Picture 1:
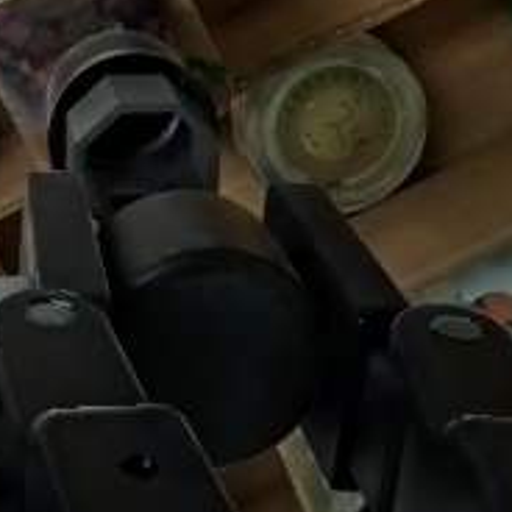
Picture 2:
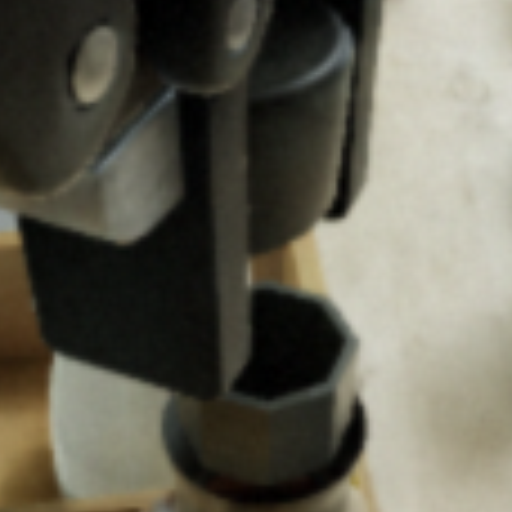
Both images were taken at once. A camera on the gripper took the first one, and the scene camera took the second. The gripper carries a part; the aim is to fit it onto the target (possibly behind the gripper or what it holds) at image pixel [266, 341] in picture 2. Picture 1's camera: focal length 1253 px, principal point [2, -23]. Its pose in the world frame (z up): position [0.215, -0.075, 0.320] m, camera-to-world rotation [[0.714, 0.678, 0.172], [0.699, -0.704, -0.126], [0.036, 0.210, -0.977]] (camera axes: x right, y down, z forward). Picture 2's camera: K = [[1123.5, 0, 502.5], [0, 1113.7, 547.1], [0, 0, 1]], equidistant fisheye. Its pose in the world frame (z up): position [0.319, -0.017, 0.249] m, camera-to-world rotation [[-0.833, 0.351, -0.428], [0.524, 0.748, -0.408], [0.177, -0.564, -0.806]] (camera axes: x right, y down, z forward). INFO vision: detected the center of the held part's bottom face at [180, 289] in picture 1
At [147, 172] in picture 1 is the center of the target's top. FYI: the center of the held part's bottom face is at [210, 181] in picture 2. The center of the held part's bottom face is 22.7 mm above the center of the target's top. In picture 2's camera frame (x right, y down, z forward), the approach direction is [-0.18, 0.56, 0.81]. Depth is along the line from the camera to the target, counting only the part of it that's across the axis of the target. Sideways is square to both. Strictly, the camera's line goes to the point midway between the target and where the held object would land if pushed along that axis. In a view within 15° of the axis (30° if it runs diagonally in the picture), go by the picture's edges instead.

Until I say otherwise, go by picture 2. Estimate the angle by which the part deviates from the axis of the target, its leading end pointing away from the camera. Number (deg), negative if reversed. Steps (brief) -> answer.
Leading end at [210, 181]
10 mm back along its center line: [209, 104]
If it were straight, that would be at [210, 104]
The difference has a component of 0.2 px closer to the camera
At about 5.34 px/mm, that's 0.2 / 5.34 = 0.0 mm
Its tail end leans asin(0.0 / 10) = 0° that way
So: 0
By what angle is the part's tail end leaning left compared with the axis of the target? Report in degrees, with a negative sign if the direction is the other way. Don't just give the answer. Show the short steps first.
Leading end at [210, 181]
10 mm back along its center line: [209, 104]
If it were straight, that would be at [210, 104]
The difference has a component of 1.5 px left
At about 9.98 px/mm, that's 1.5 / 9.98 = 0.2 mm
Its tail end leans asin(0.2 / 10) = 1° that way, so its leading end points right
So: +1
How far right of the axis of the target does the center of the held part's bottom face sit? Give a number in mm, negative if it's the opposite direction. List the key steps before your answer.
Leading end at [210, 181], target at [266, 341]
Gap along the axis ≈ 22.7 mm
Pushed straight on, it lands at [211, 332]
Its miss has a component of 55.5 px left
Scale that way ≈ 8.34 px/mm
Offset = 55.5 / 8.34 = 6.7 mm
So: -6.7
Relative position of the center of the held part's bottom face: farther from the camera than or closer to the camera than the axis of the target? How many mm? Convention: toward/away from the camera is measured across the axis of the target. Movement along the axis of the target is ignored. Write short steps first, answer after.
Picture 2: leading end at [210, 181], target at [266, 341]
Picture 1: leading end at [180, 289], target at [147, 172]
Let g be the gap along the axis, d the offset away from picture 2's camera, and s the offset to the right in picture 2
s ≈ -6.7 mm
In picture 2 it looks 17.1 mm out along the axis: 0.71 g + 0.71 d + 0.02 s = 17.1
In picture 1 it looks -1.7 mm across the axis (right is positive): -1.0 d = -1.7
Solving: g = 22.6 mm, d = 1.7 mm
So: farther, 1.7 mm
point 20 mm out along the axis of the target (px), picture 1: [170, 229]
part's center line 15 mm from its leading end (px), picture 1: [204, 350]
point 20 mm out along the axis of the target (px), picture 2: [271, 211]
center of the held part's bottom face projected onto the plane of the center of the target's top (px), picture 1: [152, 217]
